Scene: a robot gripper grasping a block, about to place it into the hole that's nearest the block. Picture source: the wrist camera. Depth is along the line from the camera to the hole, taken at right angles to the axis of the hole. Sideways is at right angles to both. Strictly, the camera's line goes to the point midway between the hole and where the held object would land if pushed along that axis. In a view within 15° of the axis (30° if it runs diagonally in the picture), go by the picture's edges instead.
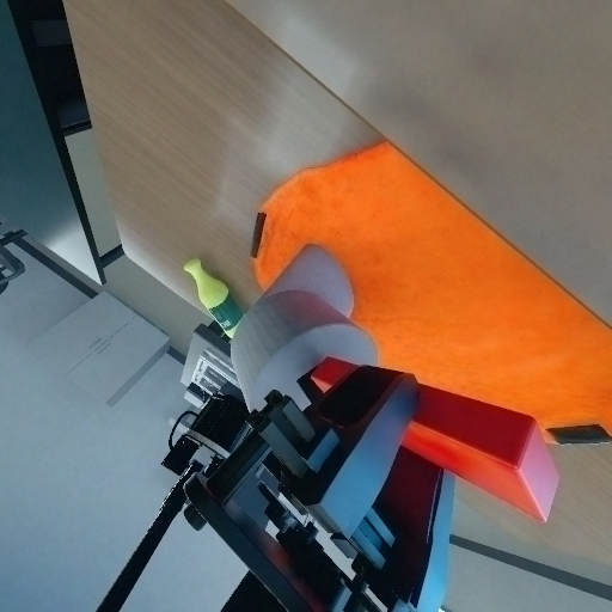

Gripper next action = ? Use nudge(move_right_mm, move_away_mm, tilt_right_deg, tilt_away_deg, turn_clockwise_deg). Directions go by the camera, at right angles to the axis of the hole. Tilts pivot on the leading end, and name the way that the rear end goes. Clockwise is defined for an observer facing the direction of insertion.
nudge(-6.7, 7.7, -18, 14, 5)
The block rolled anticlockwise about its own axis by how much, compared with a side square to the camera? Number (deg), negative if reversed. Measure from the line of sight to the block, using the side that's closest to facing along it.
-21.6
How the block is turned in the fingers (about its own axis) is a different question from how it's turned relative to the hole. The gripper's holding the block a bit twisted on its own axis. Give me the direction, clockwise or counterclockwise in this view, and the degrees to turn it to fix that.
Clockwise, 5.4°
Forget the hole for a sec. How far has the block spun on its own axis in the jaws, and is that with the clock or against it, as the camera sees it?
5.4 degrees against the clock
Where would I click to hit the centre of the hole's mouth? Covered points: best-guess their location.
[321, 388]
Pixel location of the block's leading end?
[333, 383]
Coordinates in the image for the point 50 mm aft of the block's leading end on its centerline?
[416, 419]
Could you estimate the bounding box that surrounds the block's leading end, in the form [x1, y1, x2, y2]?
[308, 354, 354, 411]
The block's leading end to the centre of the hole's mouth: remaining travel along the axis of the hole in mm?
9.0 mm
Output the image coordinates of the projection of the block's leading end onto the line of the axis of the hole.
[328, 398]
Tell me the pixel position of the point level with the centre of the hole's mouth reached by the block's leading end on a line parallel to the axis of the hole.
[324, 373]
